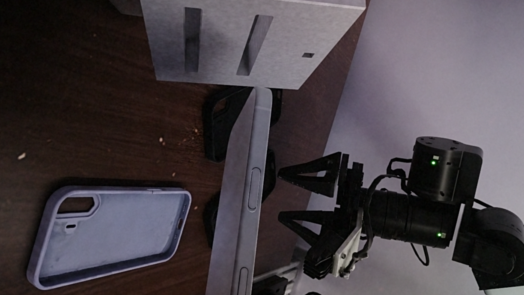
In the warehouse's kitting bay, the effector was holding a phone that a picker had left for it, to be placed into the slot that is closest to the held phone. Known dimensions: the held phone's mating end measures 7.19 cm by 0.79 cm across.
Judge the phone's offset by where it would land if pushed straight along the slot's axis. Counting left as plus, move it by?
-1.6 mm
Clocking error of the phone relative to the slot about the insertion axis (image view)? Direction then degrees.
CW 4 deg
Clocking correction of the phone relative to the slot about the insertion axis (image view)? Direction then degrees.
CCW 4 deg
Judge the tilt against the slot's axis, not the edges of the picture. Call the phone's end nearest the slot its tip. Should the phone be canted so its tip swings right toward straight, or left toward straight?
Left
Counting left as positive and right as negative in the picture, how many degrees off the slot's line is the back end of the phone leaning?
7°
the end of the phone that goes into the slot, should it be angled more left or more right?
left
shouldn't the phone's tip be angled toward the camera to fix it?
yes
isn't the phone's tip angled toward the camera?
no
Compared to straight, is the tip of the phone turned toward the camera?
No
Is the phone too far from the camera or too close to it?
Too far from the camera, by 4.8 mm.
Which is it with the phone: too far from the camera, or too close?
Too far from the camera, 4.8 mm.
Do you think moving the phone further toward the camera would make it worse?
No
